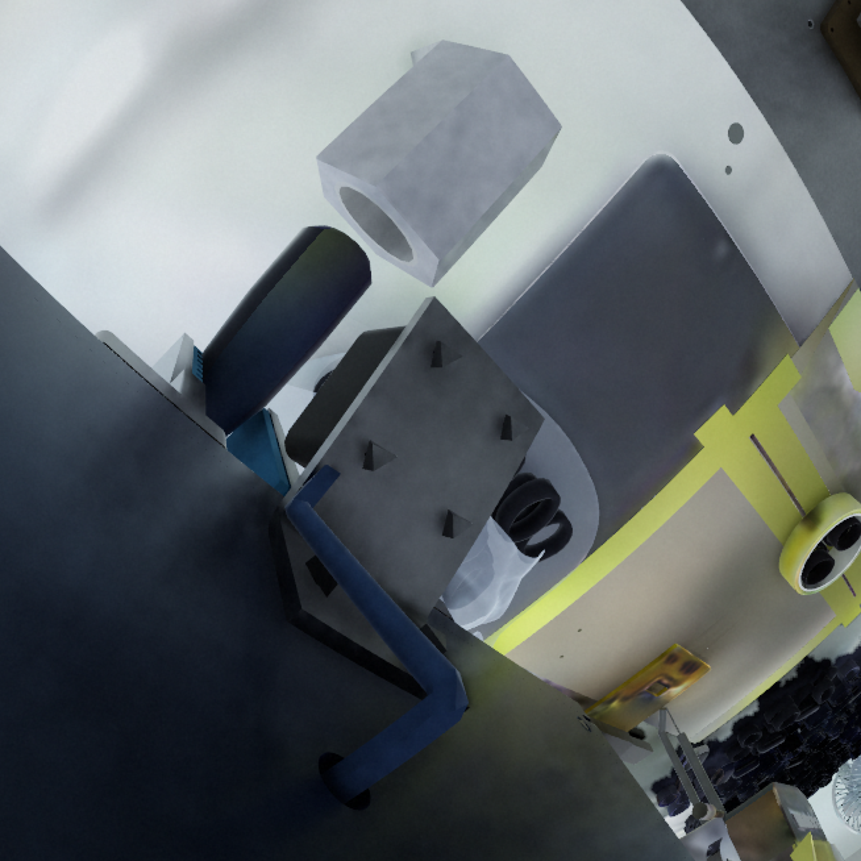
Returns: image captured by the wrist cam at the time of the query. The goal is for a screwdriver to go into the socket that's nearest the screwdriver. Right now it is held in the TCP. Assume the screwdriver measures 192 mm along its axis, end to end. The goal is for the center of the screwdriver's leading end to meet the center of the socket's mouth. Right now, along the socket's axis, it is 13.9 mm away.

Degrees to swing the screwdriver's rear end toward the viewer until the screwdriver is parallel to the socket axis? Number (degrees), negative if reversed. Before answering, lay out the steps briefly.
If it were straight, the screwdriver would be seen about 78° from end-on
It's seen about 65° from end-on
Its rear end leans 78 - 65 = 13° toward the viewer, so its leading end points away from the viewer
So: -13
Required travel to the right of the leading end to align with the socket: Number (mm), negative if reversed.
1.7
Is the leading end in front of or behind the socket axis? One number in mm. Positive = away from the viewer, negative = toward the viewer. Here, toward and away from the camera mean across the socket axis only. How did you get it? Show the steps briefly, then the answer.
Leading end at (344, 249), socket at (376, 225)
Gap along the axis ≈ 13.9 mm
Pushed straight in, it lands at (375, 218)
Its miss has a component of 4.0 px toward the viewer
Scale that way ≈ 0.88 px/mm
Offset = 4.0 / 0.88 = 4.5 mm
So: -4.5
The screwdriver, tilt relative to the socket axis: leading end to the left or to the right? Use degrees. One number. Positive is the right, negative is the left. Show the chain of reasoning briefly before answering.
Leading end at (344, 249)
50 mm back along its center line: (242, 373)
If it were straight, that would be at (231, 367)
The difference has a component of 12.7 px to the right
At about 3.42 px/mm, that's 12.7 / 3.42 = 3.7 mm
Its rear end leans asin(3.7 / 50) = 4° that way, so its leading end points to the left
So: -4
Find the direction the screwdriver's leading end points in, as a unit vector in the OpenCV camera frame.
[0.59, -0.73, 0.34]
